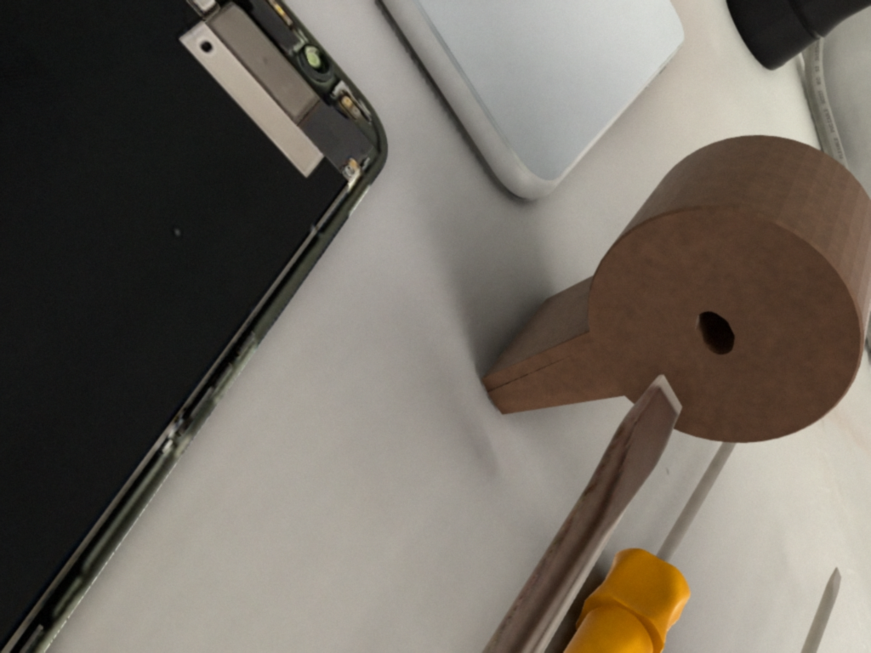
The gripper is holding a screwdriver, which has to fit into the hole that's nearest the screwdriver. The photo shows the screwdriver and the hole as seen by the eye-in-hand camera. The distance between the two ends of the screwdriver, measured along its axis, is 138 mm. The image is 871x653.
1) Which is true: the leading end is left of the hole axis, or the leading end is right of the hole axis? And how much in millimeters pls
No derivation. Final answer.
Left, 2.2 mm
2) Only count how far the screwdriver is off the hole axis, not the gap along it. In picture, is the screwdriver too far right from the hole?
No
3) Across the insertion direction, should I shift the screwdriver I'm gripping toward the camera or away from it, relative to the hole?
I should shift it away from the camera.
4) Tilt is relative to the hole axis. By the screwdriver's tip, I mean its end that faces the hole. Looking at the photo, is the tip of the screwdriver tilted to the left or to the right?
To the right.
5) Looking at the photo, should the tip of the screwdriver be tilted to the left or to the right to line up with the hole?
To the left.
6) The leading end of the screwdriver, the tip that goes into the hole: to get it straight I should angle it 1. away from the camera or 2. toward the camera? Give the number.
1
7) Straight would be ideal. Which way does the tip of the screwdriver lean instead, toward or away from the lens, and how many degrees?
Toward the lens, 11°
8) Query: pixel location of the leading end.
[670, 391]
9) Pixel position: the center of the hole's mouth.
[714, 333]
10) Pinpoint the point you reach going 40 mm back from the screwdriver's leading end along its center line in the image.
[530, 622]
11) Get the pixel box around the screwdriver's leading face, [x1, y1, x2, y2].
[657, 373, 683, 408]
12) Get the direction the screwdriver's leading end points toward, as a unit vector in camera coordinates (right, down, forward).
[0.54, -0.58, 0.61]
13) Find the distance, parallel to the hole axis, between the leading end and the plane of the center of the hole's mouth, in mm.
27.4 mm
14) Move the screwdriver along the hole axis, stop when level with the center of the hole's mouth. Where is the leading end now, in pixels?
[714, 301]
